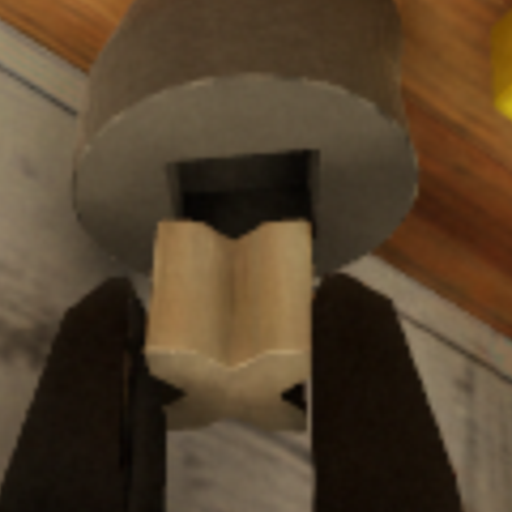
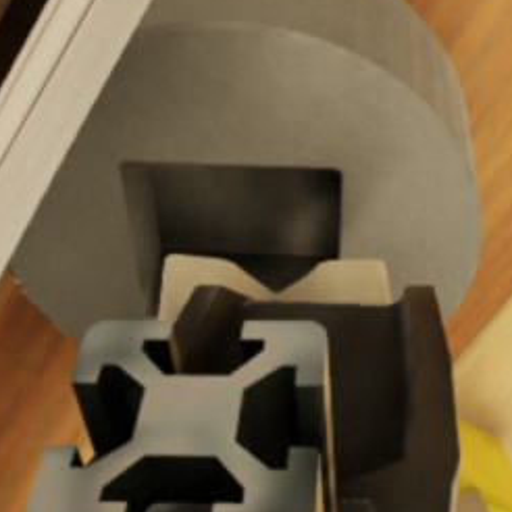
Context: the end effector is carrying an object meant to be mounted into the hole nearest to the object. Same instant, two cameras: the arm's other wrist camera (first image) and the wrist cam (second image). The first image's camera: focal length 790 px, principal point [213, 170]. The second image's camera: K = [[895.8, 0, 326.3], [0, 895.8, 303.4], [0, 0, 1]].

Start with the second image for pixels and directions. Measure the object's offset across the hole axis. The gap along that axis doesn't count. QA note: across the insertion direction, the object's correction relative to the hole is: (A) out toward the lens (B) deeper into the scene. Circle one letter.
B
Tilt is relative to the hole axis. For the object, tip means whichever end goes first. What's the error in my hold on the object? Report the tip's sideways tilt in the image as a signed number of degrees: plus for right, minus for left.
-4.6°
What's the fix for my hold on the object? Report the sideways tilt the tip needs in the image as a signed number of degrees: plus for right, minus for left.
4.6°
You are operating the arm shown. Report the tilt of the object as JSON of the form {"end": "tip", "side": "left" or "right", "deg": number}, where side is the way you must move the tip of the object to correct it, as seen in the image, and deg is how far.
{"end": "tip", "side": "right", "deg": 4.6}
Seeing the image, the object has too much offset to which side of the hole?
The right
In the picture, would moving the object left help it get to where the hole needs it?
Yes
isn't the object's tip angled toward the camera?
no
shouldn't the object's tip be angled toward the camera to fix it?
yes
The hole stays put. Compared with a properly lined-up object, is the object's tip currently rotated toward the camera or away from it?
The tip is rotated 4.0° away from the camera.
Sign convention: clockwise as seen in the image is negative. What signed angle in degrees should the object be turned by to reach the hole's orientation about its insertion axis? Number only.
3.4
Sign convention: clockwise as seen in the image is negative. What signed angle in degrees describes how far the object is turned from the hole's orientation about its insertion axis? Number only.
-3.4
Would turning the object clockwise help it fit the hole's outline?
No.
